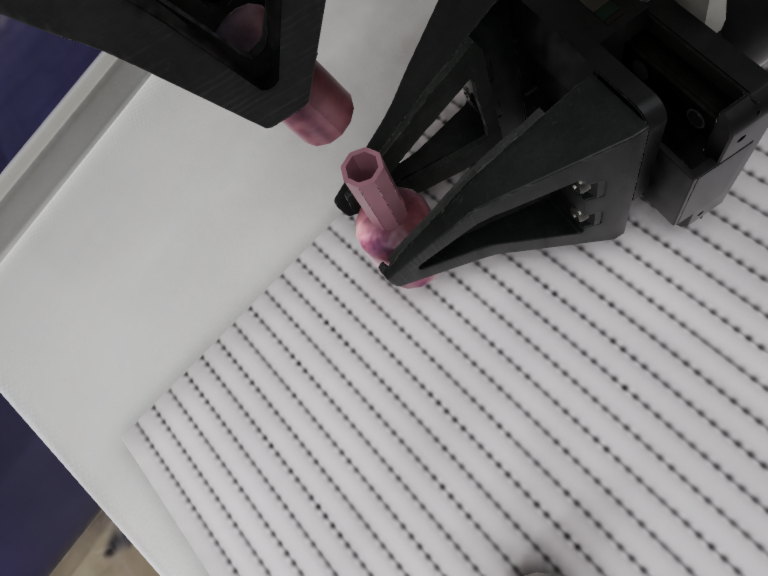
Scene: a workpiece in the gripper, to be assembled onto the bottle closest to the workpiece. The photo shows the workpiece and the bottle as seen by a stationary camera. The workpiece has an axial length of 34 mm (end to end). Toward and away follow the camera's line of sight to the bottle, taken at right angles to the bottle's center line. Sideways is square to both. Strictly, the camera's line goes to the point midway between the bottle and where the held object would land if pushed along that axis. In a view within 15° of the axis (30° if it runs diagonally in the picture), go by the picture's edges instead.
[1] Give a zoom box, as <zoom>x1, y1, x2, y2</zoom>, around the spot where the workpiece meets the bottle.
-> <zoom>170, 0, 470, 300</zoom>
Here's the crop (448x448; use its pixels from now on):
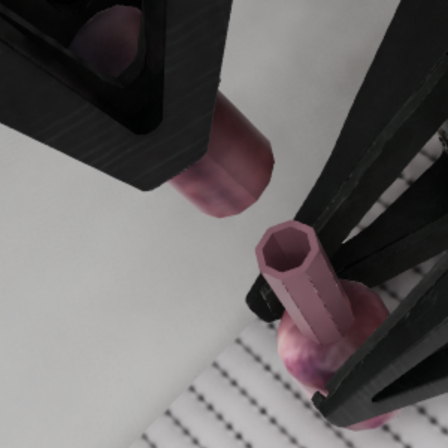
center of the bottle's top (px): (286, 248)
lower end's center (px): (234, 175)
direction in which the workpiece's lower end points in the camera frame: [0.42, 0.20, 0.89]
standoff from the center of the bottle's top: 15 mm
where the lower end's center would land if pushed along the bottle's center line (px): (264, 225)
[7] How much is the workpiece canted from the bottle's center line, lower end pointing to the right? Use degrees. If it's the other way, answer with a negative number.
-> +11
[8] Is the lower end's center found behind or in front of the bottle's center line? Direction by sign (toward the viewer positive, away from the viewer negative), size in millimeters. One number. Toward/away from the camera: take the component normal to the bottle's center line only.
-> -7
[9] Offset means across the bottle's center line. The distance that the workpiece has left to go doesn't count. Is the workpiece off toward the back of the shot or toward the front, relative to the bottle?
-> Toward the back
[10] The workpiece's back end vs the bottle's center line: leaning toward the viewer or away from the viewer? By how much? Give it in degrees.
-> toward, 1°
